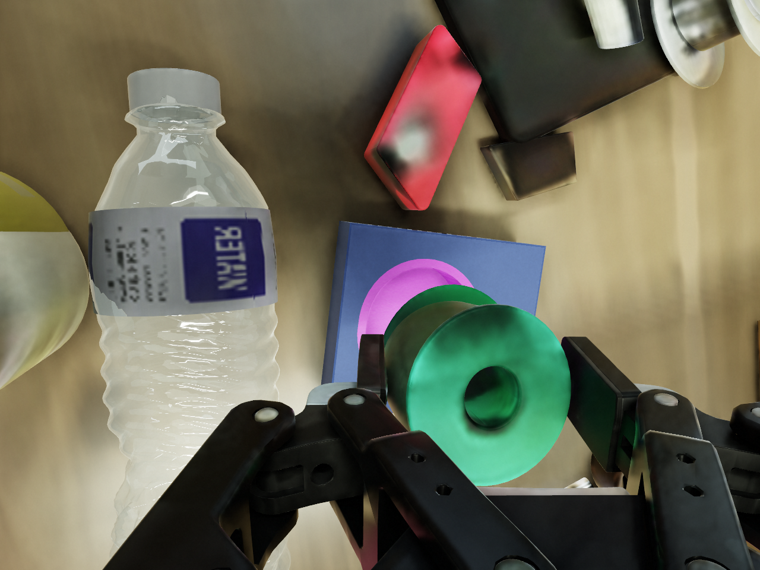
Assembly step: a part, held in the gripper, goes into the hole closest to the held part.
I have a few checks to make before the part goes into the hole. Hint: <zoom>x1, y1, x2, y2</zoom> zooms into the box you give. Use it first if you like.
<zoom>290, 200, 630, 540</zoom>
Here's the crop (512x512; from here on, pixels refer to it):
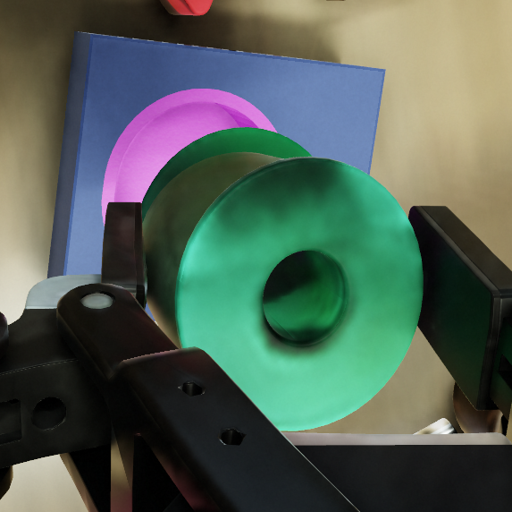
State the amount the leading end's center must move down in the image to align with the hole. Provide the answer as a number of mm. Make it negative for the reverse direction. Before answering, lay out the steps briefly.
Leading end at x=238, y=239, hole at x=198, y=190
Gap along the axis ≈ 56.9 mm
Pushed straight in, it lands at x=170, y=186
Its miss has a component of 5.2 px up in the image
Scale that way ≈ 3.42 px/mm
Offset = 5.2 / 3.42 = 1.5 mm
=> +1.5
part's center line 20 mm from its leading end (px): x=273, y=266
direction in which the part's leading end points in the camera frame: [-0.23, -0.14, 0.96]
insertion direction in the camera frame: [-0.22, -0.14, 0.97]
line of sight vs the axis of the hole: 21°
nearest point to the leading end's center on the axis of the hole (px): x=273, y=244
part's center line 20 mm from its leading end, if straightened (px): x=273, y=266
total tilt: 0°
